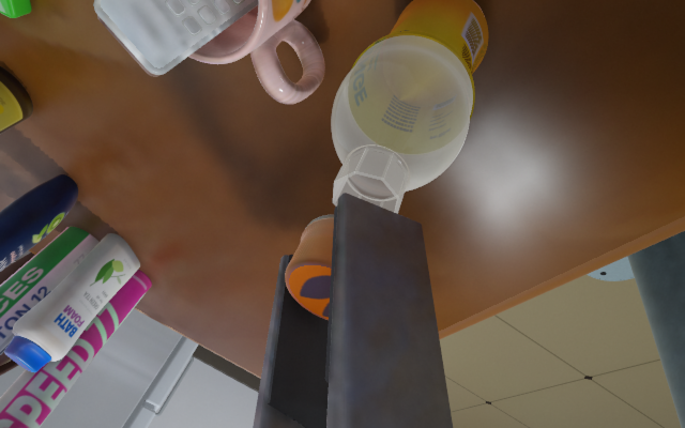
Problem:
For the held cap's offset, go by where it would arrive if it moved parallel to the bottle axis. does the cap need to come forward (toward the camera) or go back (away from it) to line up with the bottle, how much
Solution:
forward, 2.0 mm
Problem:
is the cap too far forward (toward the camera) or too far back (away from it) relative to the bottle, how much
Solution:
too far back, 2.0 mm
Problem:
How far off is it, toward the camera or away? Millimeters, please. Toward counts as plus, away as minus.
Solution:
-2.0 mm
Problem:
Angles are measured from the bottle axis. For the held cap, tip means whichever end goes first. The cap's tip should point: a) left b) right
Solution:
a
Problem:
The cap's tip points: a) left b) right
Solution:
b
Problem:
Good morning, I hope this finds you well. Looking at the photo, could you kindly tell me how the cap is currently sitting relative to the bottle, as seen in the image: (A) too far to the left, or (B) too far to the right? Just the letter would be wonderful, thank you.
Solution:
B
